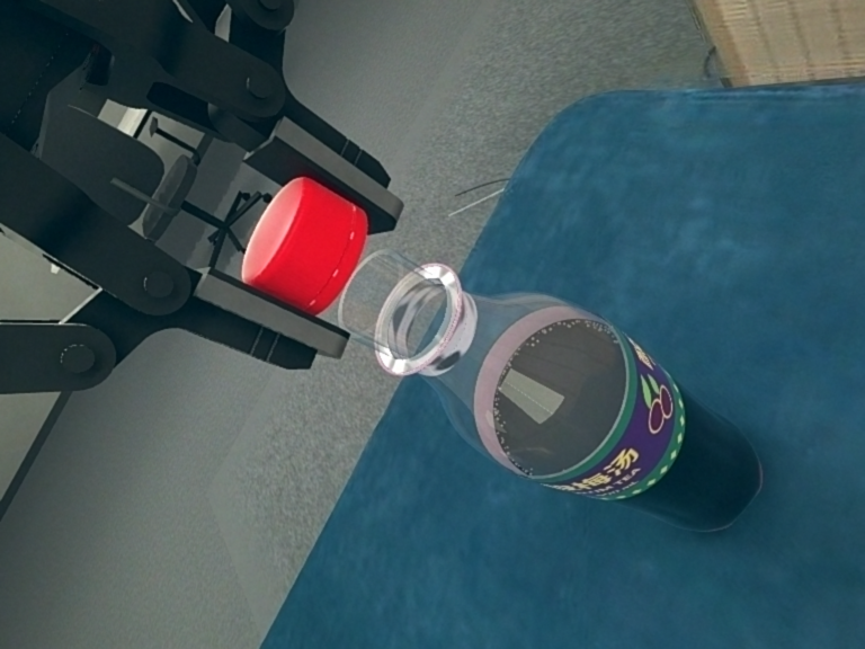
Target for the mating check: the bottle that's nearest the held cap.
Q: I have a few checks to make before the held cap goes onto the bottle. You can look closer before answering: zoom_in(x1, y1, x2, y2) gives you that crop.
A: zoom_in(250, 170, 460, 380)
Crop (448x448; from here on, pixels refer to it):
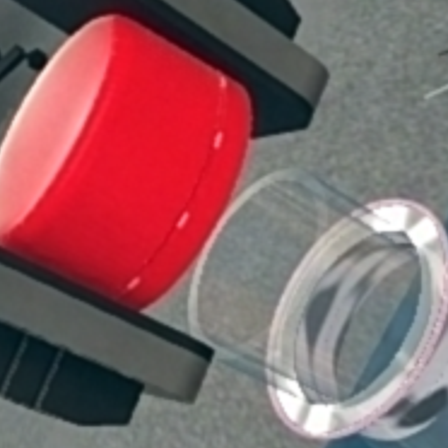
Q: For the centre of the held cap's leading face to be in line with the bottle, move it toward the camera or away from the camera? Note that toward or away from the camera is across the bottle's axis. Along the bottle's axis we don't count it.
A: Toward
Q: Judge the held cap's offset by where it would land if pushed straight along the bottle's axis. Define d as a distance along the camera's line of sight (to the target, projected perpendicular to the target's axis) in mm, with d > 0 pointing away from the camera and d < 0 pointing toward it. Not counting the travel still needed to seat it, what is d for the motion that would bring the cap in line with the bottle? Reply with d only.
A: -6.8
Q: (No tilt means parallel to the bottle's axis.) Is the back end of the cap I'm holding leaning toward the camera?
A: No.
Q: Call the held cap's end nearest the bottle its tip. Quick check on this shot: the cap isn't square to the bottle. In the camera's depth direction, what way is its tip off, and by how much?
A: Toward the camera, 6°
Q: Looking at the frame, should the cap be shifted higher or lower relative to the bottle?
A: Lower
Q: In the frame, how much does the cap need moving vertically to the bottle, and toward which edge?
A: 2.1 mm, toward the bottom edge
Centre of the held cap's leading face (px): (173, 197)
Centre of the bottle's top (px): (254, 261)
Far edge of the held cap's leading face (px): (135, 176)
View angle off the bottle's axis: 59 degrees
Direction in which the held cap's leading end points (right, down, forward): [0.74, 0.39, 0.55]
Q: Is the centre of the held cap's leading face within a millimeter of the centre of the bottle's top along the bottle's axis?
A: No
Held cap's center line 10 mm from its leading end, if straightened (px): (102, 157)
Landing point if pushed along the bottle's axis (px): (237, 232)
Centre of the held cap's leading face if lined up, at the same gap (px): (188, 226)
